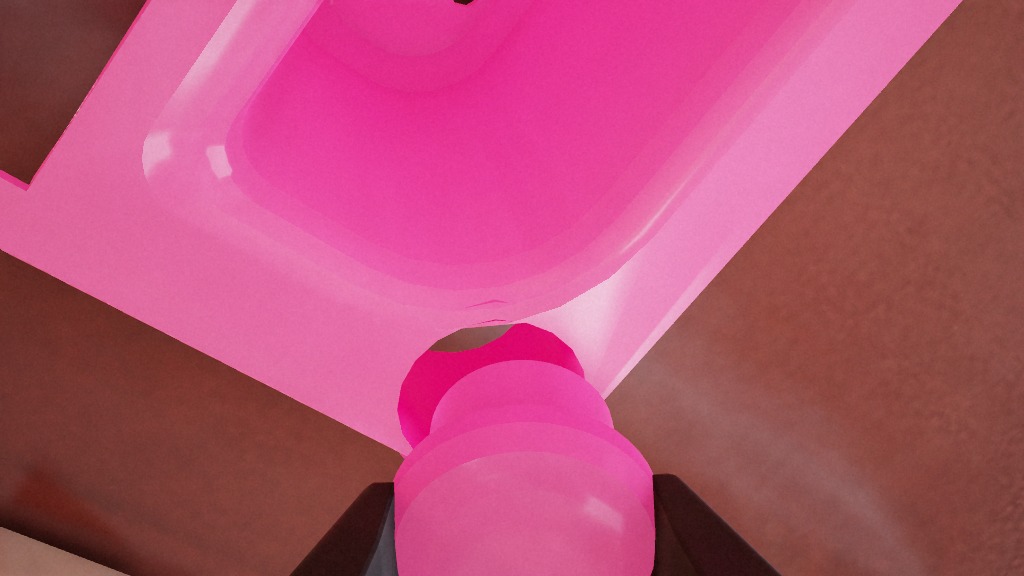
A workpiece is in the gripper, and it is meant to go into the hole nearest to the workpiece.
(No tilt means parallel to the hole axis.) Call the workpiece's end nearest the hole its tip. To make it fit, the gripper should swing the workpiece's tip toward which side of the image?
Left
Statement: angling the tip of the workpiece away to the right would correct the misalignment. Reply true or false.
false
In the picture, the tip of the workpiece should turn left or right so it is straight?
left
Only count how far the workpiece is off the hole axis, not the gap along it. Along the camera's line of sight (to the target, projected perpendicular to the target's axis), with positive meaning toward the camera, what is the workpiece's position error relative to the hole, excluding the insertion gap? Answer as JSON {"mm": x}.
{"mm": -0.7}
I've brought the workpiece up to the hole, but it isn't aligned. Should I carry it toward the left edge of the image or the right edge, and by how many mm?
The left edge, 1.9 mm
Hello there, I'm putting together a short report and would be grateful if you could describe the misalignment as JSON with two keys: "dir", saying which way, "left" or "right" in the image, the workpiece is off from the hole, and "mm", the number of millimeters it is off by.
{"dir": "right", "mm": 1.9}
